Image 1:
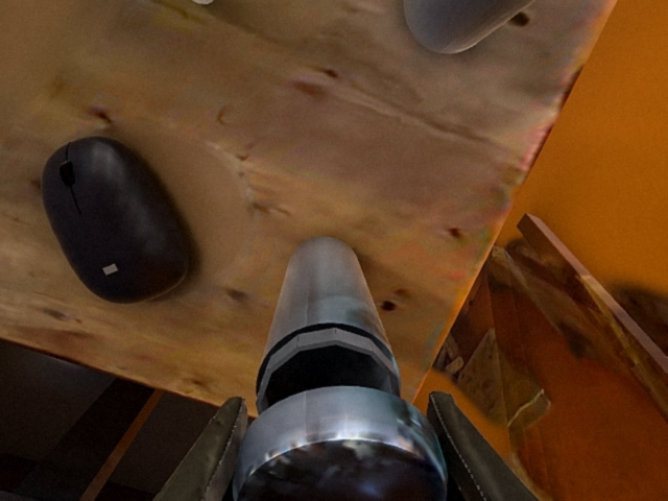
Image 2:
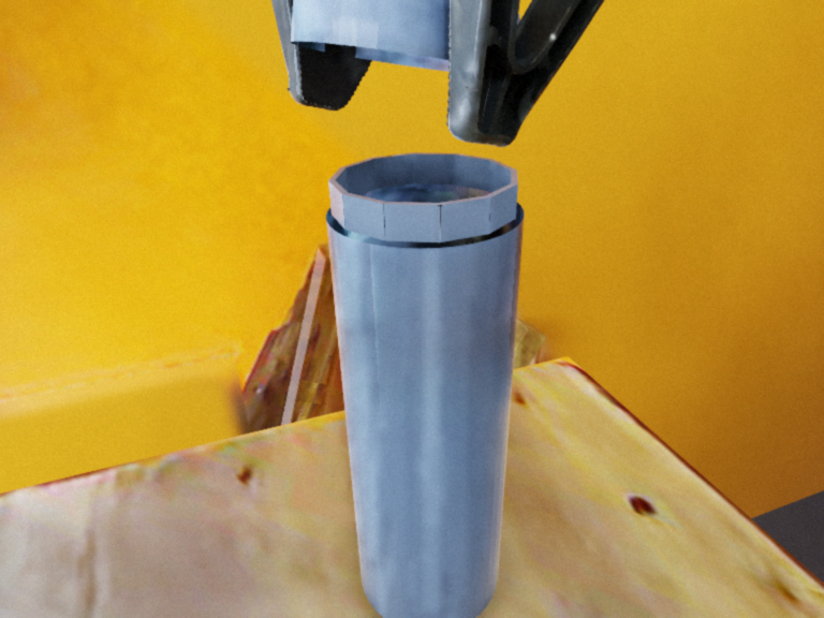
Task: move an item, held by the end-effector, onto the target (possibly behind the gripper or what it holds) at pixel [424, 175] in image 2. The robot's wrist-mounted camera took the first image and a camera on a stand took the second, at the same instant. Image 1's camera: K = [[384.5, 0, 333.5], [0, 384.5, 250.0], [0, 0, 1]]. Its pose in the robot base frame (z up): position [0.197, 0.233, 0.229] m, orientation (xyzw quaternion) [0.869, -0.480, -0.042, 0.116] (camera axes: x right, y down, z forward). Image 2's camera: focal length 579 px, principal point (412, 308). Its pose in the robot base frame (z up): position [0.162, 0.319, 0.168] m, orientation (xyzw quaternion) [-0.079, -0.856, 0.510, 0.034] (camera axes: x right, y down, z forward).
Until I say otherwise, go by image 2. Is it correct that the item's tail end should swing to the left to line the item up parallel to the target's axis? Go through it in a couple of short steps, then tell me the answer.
Leading end at (404, 61)
10 mm back along its center line: (411, 6)
If it were straight, that would be at (403, 5)
The difference has a component of 8.3 px to the right
At about 5.13 px/mm, that's 8.3 / 5.13 = 1.6 mm
Its tail end leans asin(1.6 / 10) = 9° that way, so its leading end points to the left
Answer: Yes
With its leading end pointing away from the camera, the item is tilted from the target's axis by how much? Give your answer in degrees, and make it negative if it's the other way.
-9
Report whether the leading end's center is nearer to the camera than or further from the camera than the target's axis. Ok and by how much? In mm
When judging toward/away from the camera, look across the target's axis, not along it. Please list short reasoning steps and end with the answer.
Image 2: leading end at (404, 61), target at (424, 175)
Image 1: leading end at (339, 459), target at (329, 407)
Let g be the gap along the axis, d the offset away from image 2's camera, and s the offset to the right in image 2
s ≈ -3.7 mm
In image 2 it looks 22.5 mm out along the axis: 0.96 g + 0.27 d = 22.5
In image 1 it looks 1.6 mm across the axis (right is positive): 0.72 d - 0.7 s = 1.6
Solving: g = 23.8 mm, d = -1.4 mm
Answer: 1.4 mm nearer
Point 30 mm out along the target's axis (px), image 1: (333, 496)
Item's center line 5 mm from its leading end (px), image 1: (340, 481)
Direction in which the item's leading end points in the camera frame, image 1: [-0.04, -0.45, 0.89]
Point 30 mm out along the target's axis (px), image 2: (422, 26)
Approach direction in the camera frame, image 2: [0.02, 0.88, 0.48]
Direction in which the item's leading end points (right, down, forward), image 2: [-0.14, 0.93, 0.34]
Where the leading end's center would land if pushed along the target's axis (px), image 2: (407, 177)
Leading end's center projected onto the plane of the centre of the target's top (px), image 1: (334, 395)
